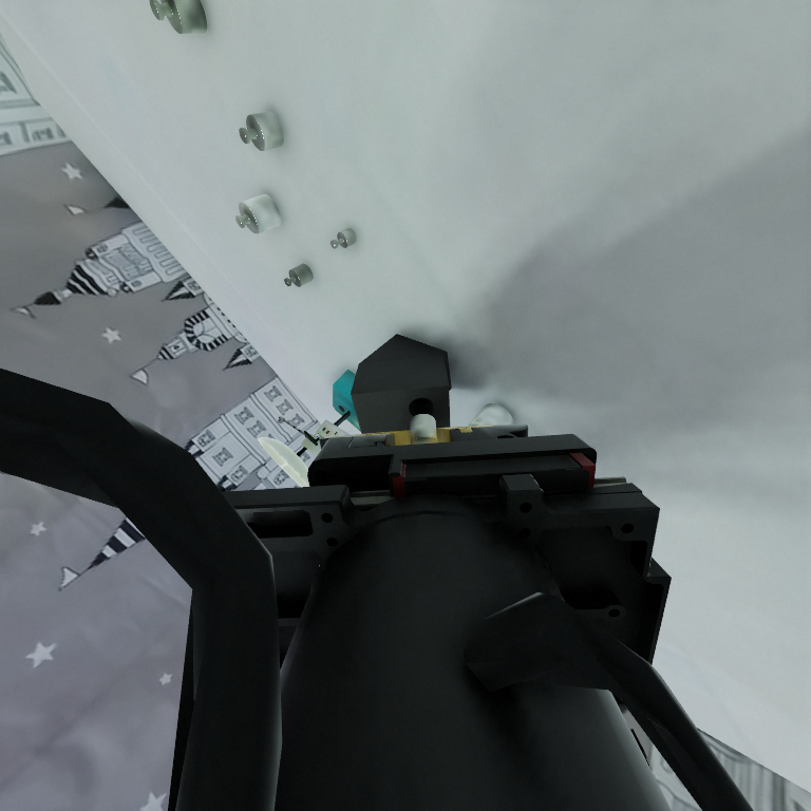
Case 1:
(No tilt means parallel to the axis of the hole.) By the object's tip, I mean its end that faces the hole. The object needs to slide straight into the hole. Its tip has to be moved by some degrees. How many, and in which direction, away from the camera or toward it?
14 degrees, away from the camera.
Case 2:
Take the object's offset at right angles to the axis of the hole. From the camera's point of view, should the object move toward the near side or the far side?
Toward the near side.
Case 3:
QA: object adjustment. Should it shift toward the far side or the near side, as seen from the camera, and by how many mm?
Near side, 2 mm
